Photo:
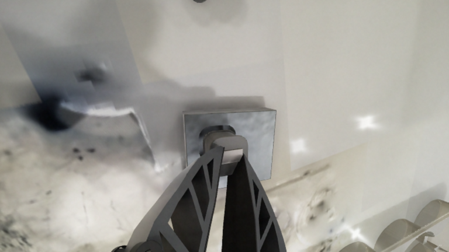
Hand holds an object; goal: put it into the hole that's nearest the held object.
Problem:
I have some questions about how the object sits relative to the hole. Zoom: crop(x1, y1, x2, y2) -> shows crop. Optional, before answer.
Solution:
crop(160, 100, 260, 200)
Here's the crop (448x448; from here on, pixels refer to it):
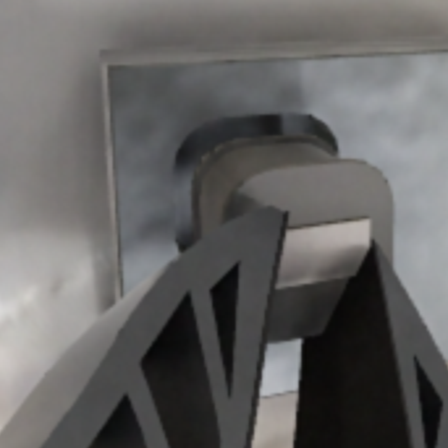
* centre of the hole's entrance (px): (259, 197)
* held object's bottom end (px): (269, 212)
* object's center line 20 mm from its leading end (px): (312, 252)
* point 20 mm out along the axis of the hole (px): (292, 239)
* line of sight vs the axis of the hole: 26°
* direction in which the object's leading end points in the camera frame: [-0.34, -0.17, 0.93]
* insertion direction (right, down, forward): [-0.30, -0.24, 0.92]
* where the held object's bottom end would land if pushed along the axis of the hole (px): (253, 192)
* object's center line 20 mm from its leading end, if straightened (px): (307, 261)
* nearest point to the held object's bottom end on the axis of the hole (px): (275, 217)
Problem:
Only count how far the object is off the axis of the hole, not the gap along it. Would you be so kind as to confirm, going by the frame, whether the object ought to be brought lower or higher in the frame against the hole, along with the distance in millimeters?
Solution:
Lower, 1.1 mm
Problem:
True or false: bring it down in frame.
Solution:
True
